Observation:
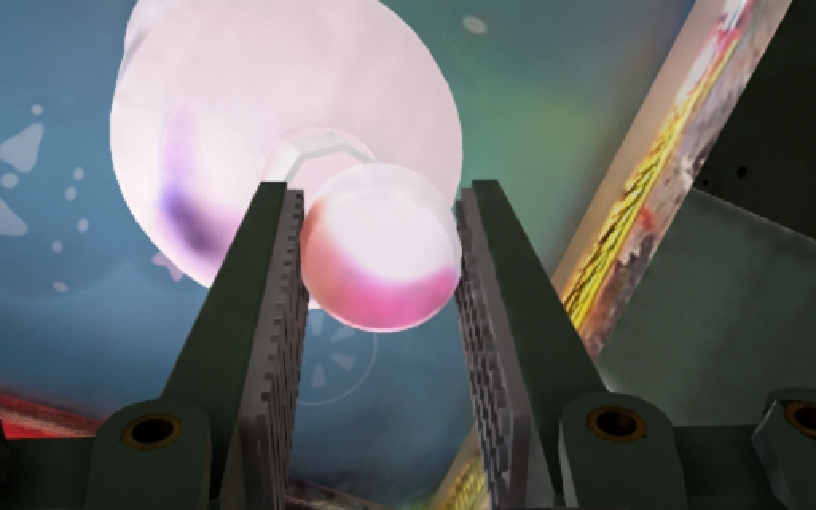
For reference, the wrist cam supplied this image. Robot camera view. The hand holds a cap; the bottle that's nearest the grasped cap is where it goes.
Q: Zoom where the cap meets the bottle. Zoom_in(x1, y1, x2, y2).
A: zoom_in(200, 10, 530, 340)
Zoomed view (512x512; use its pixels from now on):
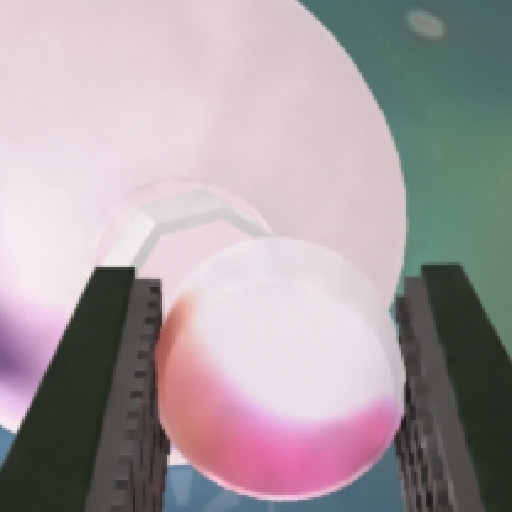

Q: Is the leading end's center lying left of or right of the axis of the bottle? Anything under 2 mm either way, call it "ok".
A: right

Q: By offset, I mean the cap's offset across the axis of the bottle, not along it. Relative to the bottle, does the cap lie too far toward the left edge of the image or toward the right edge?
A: It lies too far toward the right edge.

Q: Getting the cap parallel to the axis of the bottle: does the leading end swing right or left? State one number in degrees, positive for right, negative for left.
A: -14.0

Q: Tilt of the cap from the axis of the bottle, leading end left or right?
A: right

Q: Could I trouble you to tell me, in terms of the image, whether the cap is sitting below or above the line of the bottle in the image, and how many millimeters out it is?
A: Below, 4 mm
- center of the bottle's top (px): [209, 299]

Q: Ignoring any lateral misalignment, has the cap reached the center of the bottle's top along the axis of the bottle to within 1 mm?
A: no
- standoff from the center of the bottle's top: 8 mm
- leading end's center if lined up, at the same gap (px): [224, 317]
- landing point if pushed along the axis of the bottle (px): [263, 329]
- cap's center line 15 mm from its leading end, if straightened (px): [314, 388]
